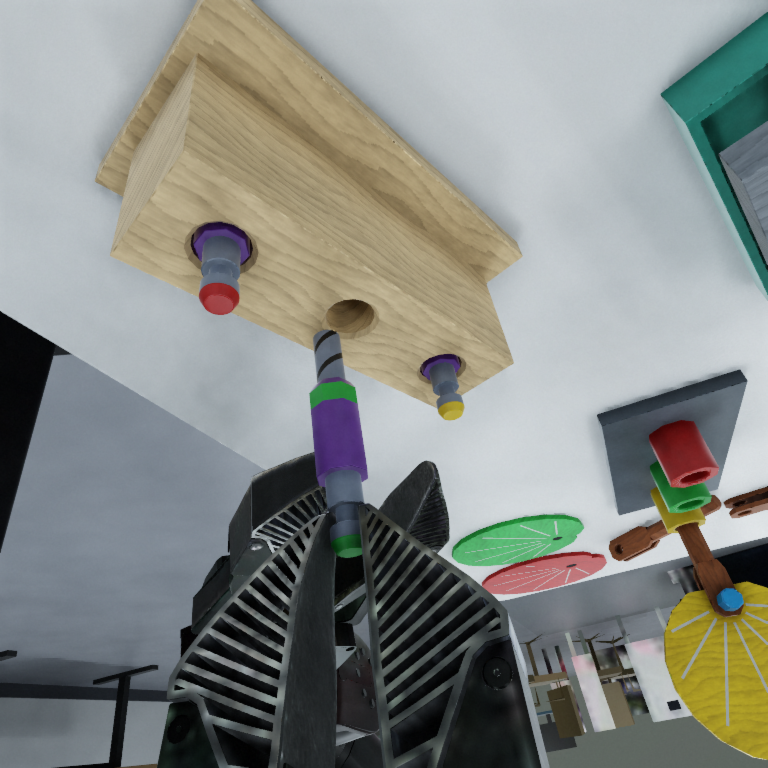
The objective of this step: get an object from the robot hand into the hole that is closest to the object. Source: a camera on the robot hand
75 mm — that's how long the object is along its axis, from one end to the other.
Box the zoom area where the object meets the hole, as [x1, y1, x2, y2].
[240, 280, 400, 440]
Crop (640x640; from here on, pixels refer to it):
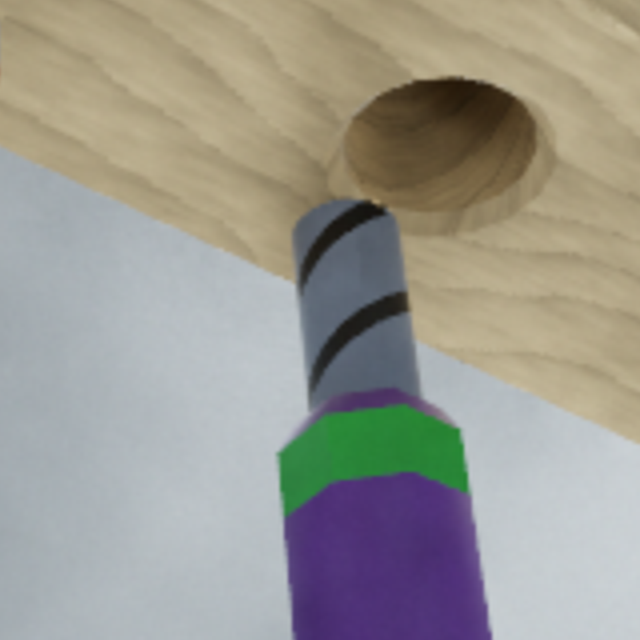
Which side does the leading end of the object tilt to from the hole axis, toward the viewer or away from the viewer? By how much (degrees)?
0°
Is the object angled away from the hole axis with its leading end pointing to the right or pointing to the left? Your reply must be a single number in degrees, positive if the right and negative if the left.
-1
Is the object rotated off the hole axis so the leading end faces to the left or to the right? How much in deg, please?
Left, 1°
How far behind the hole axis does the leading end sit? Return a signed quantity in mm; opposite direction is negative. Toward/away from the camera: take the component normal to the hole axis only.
2.9
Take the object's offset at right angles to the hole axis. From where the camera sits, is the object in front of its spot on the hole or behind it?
behind
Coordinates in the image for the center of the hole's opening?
[442, 160]
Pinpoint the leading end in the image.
[342, 208]
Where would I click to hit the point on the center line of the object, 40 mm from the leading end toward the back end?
[391, 619]
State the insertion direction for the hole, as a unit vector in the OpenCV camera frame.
[-0.14, -0.81, 0.57]
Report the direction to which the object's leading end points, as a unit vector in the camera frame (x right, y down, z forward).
[-0.15, -0.81, 0.57]
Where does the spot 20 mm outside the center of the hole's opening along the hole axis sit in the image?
[468, 350]
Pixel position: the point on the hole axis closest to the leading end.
[444, 174]
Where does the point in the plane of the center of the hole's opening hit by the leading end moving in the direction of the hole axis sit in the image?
[341, 194]
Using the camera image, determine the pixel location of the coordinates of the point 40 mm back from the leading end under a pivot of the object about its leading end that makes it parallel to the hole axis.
[383, 621]
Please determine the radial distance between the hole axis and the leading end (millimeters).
9.2 mm
